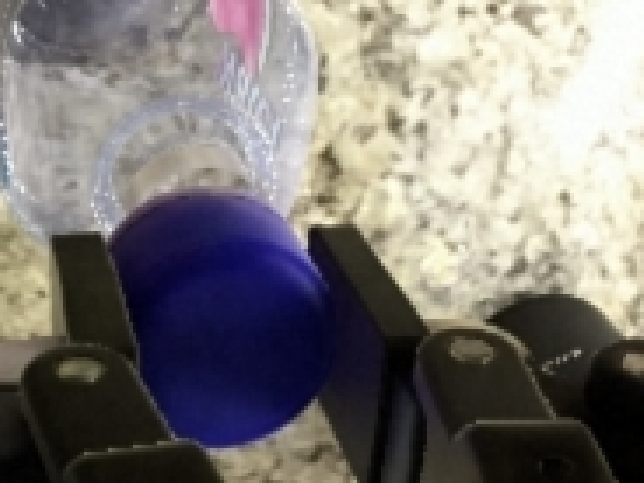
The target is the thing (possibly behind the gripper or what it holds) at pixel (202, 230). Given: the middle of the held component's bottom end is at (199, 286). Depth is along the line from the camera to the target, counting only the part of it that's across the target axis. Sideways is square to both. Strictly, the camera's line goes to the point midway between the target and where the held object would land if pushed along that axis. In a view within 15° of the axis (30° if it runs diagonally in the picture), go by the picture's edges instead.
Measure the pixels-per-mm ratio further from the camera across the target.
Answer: 5.5
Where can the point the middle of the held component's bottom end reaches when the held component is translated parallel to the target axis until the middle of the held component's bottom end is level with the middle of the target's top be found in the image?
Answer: (174, 216)
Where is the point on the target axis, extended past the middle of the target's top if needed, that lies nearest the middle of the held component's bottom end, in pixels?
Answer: (231, 301)
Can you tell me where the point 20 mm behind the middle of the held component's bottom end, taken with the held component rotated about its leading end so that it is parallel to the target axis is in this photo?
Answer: (226, 360)
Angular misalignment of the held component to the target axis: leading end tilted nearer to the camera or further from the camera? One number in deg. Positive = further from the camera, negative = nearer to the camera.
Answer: 4
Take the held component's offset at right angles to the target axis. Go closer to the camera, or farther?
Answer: Farther.
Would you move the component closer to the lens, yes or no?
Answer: No
